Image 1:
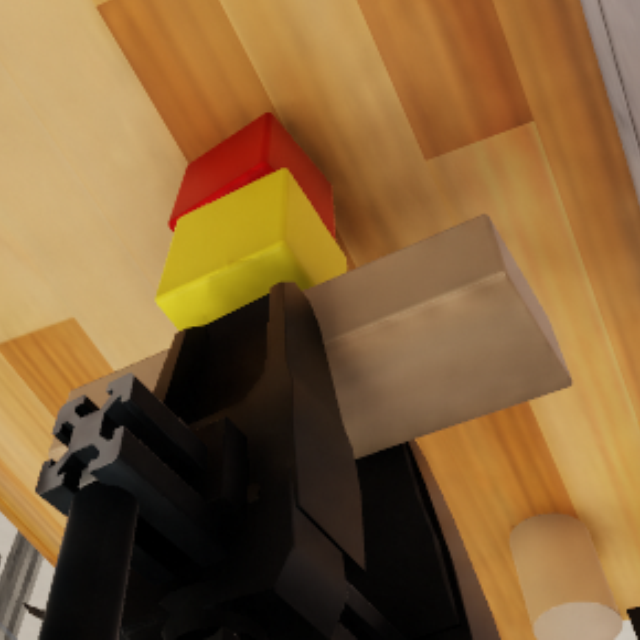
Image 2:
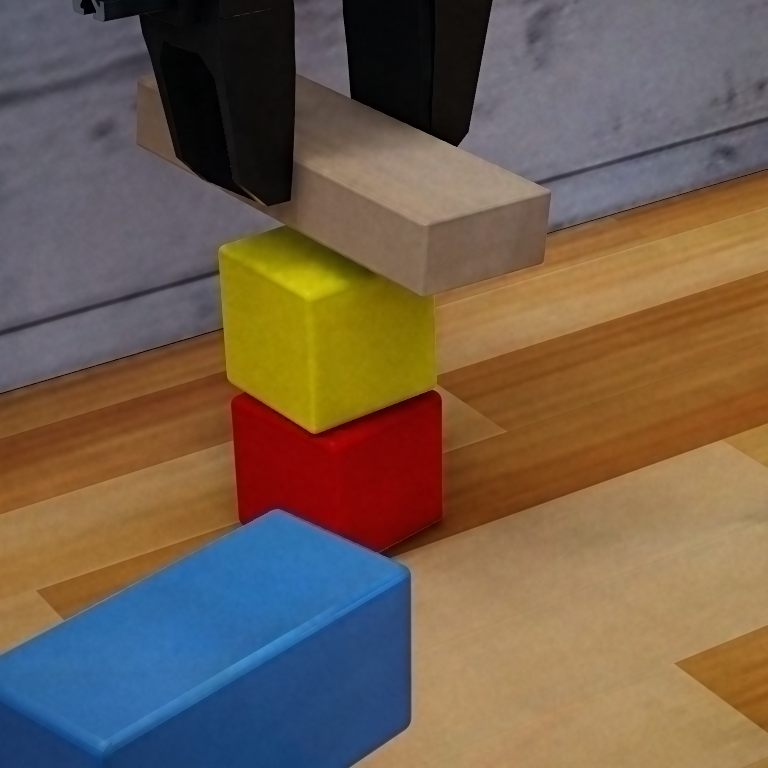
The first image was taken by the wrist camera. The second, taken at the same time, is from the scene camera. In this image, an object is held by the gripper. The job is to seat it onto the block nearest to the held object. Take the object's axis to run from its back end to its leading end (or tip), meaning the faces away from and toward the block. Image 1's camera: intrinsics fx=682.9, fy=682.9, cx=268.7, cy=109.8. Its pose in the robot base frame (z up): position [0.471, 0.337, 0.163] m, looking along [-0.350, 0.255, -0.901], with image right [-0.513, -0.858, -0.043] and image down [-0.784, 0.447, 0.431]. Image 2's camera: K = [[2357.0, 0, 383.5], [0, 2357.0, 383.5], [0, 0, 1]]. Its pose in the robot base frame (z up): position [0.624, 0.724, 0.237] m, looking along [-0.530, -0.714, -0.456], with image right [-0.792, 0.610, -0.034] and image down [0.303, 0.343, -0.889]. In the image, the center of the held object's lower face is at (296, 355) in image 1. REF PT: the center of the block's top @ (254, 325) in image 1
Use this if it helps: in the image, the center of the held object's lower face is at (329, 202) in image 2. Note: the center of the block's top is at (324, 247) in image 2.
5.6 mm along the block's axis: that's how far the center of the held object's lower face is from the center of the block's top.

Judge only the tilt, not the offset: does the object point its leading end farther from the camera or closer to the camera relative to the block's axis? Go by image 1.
closer

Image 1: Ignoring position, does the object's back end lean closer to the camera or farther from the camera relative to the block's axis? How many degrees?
4° farther

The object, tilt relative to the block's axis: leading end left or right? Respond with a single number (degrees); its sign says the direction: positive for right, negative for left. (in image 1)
-1

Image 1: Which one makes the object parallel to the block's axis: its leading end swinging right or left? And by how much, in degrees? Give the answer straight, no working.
1° right

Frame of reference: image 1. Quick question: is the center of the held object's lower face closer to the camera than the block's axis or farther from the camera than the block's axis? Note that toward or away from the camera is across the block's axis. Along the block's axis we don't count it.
farther

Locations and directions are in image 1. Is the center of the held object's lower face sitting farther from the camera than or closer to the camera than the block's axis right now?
farther

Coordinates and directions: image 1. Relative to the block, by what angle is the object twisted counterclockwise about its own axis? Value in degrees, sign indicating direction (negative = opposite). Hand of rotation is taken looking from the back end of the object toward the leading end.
1

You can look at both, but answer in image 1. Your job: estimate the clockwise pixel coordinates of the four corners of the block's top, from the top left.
(149, 302), (281, 241), (357, 348), (230, 399)

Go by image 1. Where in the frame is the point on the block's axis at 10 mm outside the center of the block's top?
(250, 364)

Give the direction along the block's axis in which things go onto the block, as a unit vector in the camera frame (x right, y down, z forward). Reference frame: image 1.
[0.04, -0.43, 0.90]

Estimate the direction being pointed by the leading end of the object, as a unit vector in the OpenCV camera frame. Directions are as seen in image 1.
[0.03, -0.50, 0.86]

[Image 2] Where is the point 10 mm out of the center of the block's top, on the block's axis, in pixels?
(322, 198)

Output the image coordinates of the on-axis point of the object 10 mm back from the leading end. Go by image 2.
(331, 152)

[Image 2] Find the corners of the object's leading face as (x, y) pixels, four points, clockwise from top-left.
(134, 145), (253, 119), (546, 264), (420, 300)

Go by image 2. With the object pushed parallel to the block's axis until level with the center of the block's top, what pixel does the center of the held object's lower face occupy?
(331, 229)

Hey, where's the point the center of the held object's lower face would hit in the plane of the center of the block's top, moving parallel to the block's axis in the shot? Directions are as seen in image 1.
(296, 334)
